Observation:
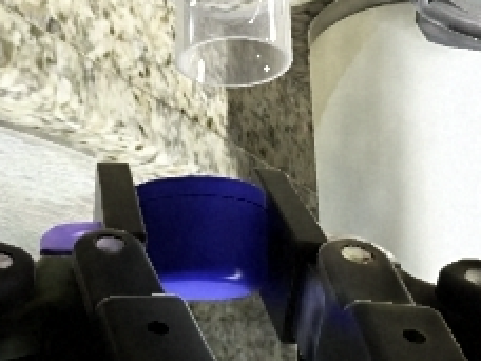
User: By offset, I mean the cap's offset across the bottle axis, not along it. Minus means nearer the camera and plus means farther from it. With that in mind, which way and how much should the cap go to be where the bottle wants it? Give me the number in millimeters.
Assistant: -6.7 mm
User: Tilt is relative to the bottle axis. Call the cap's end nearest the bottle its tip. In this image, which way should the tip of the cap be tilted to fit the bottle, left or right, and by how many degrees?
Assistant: Right, 2 degrees
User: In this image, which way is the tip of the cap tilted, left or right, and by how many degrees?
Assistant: Left, 2 degrees
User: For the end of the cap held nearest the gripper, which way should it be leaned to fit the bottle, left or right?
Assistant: left
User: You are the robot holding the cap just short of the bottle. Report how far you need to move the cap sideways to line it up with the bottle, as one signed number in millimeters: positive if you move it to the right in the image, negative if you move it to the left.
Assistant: +8.6 mm
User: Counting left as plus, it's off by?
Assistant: 8.6 mm
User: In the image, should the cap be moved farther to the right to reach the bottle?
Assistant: Yes
